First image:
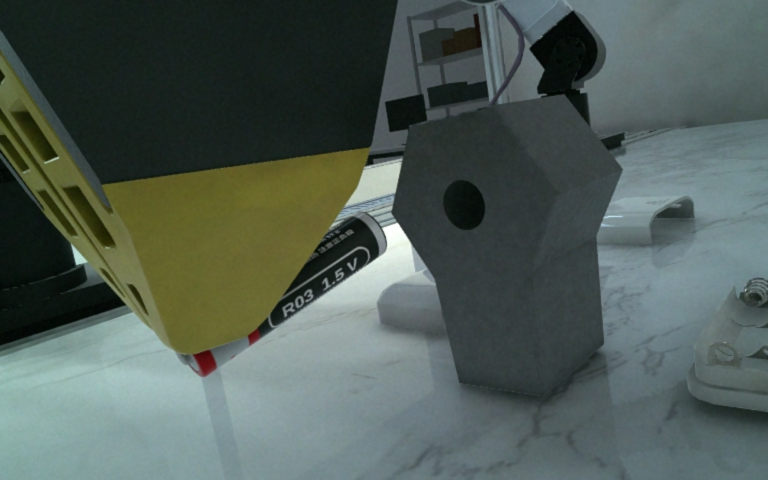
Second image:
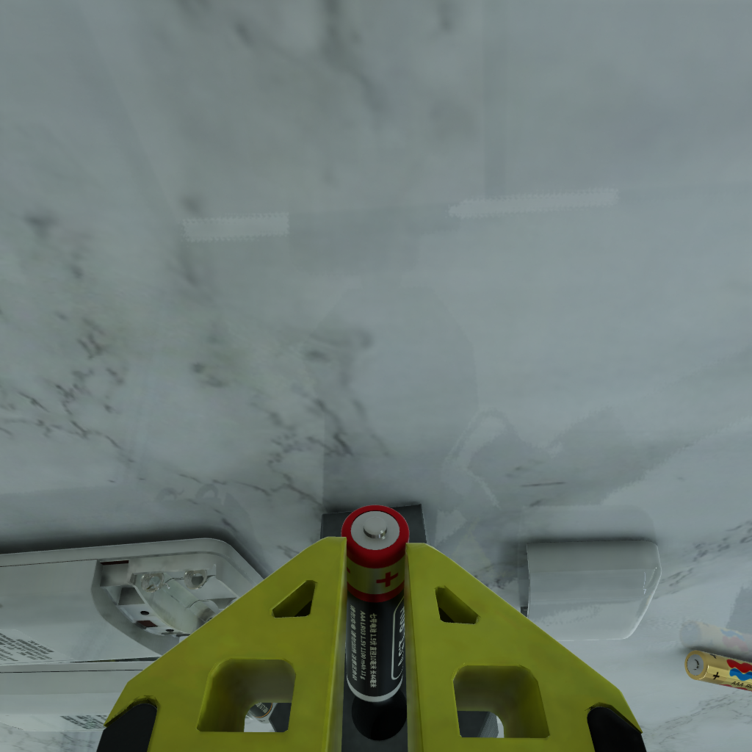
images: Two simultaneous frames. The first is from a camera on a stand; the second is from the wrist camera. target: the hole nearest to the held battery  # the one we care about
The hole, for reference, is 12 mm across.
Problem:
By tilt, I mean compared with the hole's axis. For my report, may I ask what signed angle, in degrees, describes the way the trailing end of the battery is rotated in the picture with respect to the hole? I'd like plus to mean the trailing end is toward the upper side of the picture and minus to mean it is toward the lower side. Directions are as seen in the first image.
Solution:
-13°
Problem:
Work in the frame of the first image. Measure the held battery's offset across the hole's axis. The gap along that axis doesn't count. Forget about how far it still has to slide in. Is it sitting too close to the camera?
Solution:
No
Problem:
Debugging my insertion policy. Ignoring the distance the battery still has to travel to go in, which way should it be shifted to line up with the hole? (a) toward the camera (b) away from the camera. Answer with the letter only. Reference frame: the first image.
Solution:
a
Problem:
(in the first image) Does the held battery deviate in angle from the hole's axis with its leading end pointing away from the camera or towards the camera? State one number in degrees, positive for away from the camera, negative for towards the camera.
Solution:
-12
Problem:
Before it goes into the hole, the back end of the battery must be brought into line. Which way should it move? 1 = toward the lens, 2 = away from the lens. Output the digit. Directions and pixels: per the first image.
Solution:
1
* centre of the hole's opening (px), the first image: (463, 205)
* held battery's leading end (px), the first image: (371, 231)
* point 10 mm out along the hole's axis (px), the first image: (437, 214)
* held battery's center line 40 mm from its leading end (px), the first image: (204, 341)
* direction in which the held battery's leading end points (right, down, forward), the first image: [0.71, -0.48, 0.52]
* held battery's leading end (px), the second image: (374, 678)
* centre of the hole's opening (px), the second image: (379, 710)
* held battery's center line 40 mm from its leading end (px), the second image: (375, 544)
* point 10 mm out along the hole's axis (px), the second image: (372, 699)
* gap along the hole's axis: 27.9 mm
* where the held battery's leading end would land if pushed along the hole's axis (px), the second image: (394, 710)
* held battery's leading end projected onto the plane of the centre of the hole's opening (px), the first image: (452, 204)
